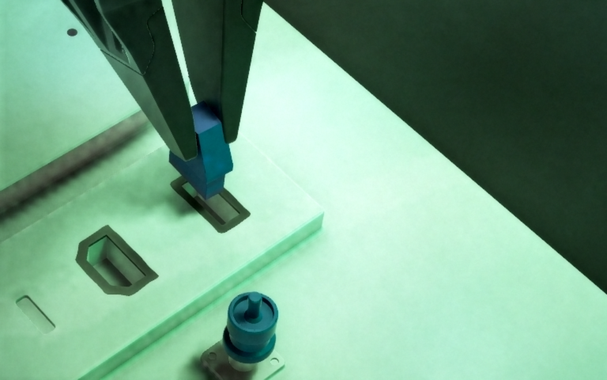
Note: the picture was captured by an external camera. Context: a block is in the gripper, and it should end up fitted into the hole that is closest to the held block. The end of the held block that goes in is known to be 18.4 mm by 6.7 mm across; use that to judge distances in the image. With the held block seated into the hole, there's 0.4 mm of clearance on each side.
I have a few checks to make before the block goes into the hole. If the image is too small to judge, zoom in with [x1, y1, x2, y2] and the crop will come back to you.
[110, 80, 300, 270]
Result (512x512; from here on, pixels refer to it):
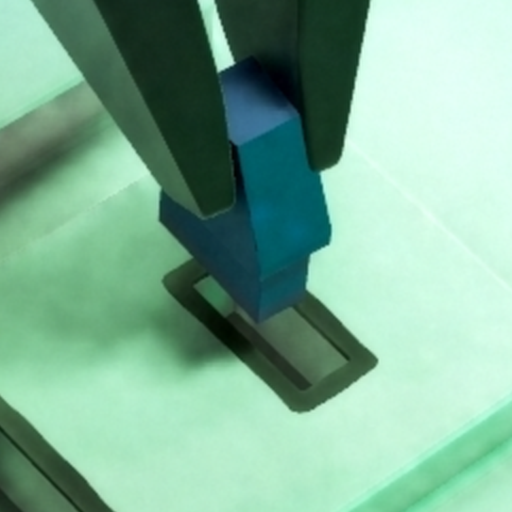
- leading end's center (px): (231,259)
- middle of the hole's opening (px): (270,321)
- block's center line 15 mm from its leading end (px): (237,168)
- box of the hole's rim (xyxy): [188, 251, 353, 393]
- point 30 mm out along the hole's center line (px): (285,144)
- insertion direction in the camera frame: [-0.10, 0.62, 0.78]
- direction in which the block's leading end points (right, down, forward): [-0.11, 0.64, 0.76]
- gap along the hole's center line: 7 mm
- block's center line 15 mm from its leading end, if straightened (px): (237,170)
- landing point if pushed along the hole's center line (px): (228,299)

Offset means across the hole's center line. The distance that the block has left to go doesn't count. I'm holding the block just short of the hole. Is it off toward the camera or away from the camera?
It's off away from the camera.

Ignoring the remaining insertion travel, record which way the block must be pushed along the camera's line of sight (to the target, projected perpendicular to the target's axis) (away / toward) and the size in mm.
Toward, 3 mm

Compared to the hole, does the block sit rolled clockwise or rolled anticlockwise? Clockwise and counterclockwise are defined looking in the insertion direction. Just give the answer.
clockwise

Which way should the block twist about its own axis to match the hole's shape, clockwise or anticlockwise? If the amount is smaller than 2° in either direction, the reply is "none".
anticlockwise

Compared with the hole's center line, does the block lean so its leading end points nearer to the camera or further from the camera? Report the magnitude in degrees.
1° nearer

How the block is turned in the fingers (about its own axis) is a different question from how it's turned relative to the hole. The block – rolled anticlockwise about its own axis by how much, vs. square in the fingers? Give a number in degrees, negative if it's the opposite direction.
6
